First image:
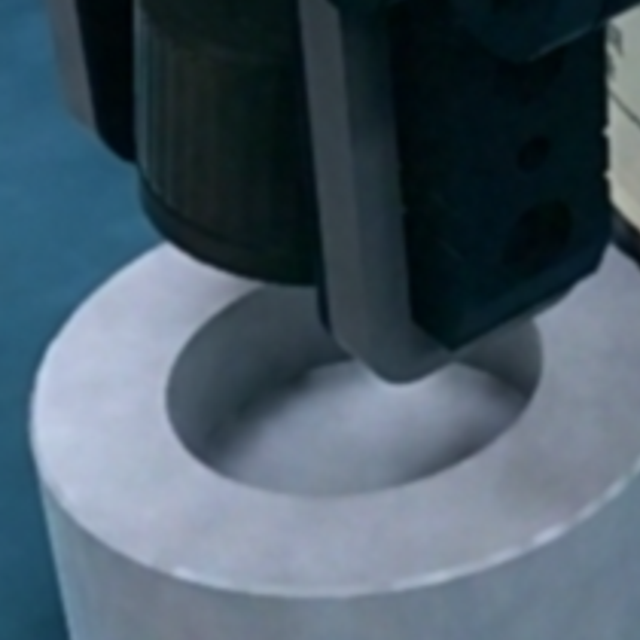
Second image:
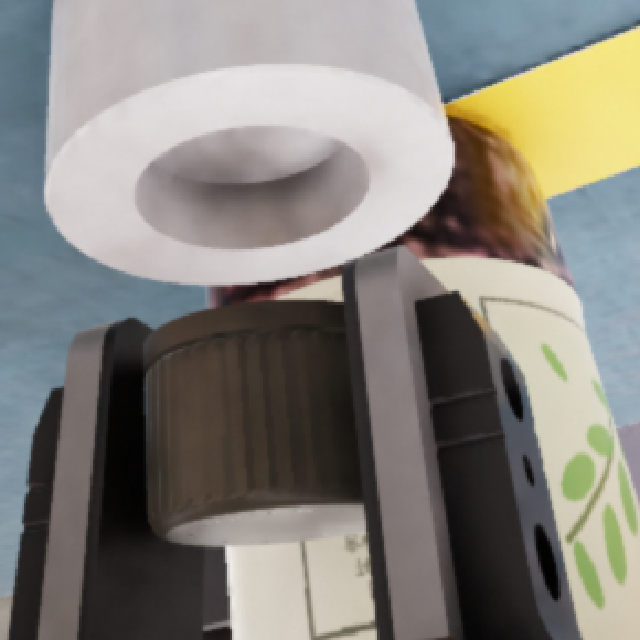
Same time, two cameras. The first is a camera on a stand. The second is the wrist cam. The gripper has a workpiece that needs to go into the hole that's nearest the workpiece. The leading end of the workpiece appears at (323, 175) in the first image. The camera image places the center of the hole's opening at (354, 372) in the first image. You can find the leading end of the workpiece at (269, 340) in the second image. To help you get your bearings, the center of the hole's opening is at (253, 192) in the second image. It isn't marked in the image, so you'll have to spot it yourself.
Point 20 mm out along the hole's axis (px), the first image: (328, 177)
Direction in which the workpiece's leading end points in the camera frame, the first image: [-0.02, 0.79, 0.61]
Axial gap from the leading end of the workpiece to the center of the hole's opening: 20.4 mm
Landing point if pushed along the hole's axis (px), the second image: (252, 190)
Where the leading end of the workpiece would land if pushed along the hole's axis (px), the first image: (350, 374)
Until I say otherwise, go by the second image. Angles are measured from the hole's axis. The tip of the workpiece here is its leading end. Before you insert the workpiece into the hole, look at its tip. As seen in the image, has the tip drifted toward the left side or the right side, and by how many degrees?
The right side, 2 degrees
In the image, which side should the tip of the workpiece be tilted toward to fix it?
Left
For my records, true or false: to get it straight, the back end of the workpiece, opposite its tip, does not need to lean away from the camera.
True
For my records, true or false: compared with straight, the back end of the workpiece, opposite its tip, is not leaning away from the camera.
False
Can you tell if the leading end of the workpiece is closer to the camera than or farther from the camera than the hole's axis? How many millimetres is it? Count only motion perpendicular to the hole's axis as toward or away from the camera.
Closer, 0.4 mm
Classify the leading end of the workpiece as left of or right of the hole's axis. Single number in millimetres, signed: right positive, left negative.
-0.1
